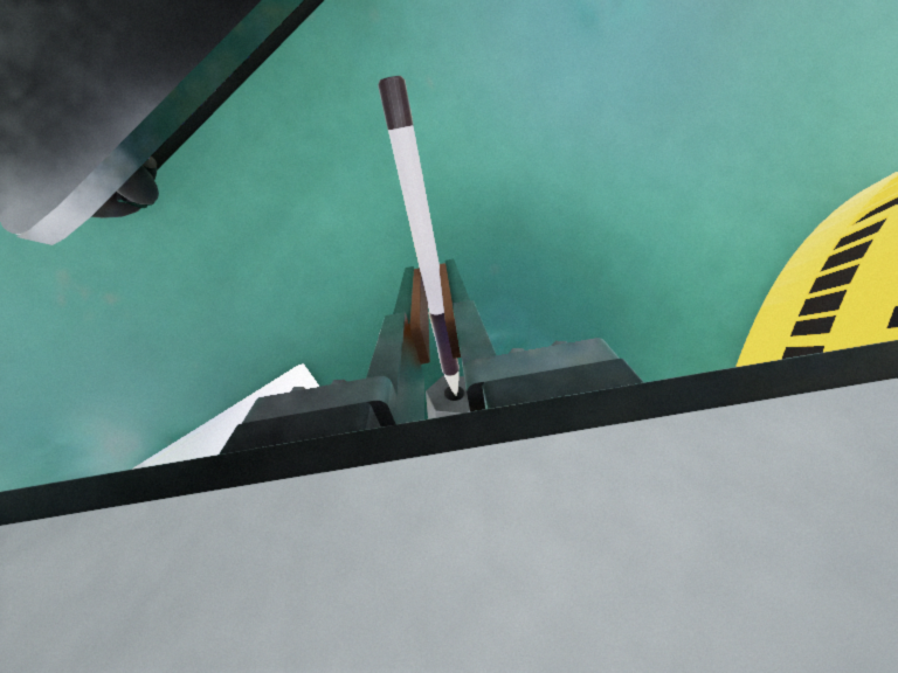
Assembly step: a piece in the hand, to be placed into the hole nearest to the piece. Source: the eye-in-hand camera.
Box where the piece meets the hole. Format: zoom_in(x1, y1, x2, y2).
zoom_in(400, 330, 520, 450)
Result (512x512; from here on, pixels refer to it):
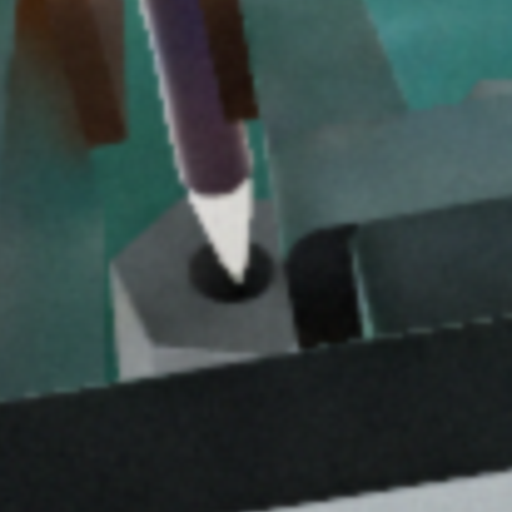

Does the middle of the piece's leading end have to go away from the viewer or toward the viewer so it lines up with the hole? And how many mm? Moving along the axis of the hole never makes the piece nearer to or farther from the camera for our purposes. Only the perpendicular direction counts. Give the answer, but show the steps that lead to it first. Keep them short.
Leading end at [239, 283], hole at [231, 269]
Gap along the axis ≈ 1.1 mm
Pushed straight in, it lands at [239, 289]
Its miss has a component of 19.2 px toward the viewer
Scale that way ≈ 5.42 px/mm
Offset = 19.2 / 5.42 = 3.5 mm
Answer: 3.5 mm away

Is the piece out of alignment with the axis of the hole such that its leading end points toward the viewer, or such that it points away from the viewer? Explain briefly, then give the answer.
If it were straight, the piece would be seen about 44° from end-on
It's seen about 42° from end-on
Its tail end leans 44 - 42 = 2° toward the viewer, so its leading end points away from the viewer
Answer: Away

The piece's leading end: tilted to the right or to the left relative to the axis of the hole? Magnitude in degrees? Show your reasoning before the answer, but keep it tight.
Leading end at [239, 283]
30 mm back along its center line: [204, 113]
If it were straight, that would be at [238, 106]
The difference has a component of 34.1 px to the left
At about 8.35 px/mm, that's 34.1 / 8.35 = 4.1 mm
Its tail end leans asin(4.1 / 30) = 8° that way, so its leading end points to the right
Answer: 8° right

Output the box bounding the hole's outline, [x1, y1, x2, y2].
[187, 238, 276, 303]

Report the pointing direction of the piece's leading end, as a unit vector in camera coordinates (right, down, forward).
[0.15, 0.79, 0.59]

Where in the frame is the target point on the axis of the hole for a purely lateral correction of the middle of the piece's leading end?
[231, 264]

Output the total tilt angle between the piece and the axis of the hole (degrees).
8
